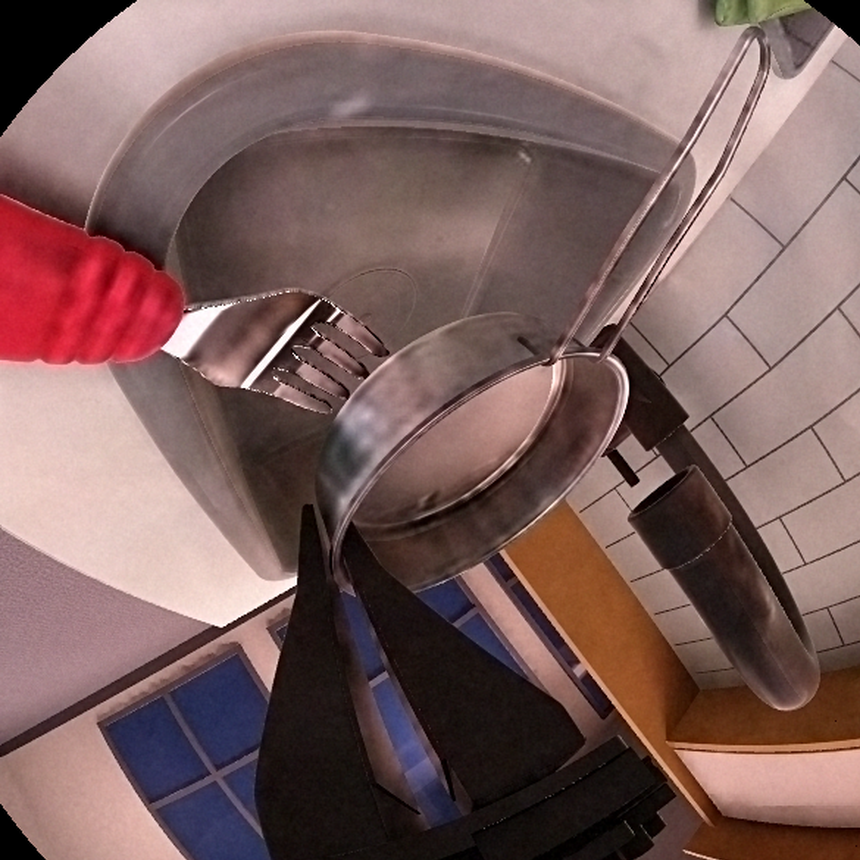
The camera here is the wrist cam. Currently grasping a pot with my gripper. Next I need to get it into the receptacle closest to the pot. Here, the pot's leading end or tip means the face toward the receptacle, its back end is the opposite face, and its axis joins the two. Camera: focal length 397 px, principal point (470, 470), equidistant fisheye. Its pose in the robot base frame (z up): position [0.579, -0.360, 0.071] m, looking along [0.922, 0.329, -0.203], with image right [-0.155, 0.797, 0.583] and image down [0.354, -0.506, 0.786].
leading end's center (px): (451, 437)
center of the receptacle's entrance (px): (442, 422)
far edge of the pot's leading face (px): (485, 483)
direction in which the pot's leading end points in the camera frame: [-0.54, -0.72, 0.44]
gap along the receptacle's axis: 16 mm
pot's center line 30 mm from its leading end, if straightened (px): (508, 515)
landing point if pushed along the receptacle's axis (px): (423, 400)

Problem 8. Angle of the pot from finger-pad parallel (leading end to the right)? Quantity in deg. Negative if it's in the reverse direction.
-9

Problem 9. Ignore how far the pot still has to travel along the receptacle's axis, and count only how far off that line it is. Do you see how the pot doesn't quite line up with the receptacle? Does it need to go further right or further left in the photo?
It needs to go further right.

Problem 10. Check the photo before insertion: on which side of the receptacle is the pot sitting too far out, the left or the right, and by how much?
The left, 1 mm

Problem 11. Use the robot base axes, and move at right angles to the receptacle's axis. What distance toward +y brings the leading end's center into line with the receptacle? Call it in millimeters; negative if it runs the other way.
11

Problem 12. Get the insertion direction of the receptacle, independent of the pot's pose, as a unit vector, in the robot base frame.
[0.00, 0.00, -1.00]

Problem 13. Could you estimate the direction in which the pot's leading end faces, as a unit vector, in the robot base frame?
[0.24, 0.07, -0.97]

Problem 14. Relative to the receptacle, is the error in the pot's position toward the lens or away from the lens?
Toward the lens

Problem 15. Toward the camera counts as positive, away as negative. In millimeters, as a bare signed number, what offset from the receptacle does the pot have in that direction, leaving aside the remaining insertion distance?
28

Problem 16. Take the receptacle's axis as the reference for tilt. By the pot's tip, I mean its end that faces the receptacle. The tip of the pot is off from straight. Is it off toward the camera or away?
away

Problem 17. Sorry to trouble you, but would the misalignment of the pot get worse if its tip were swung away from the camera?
Yes

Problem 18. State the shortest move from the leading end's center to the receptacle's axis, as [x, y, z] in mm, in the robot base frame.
[25.9, 10.6, 0.0]
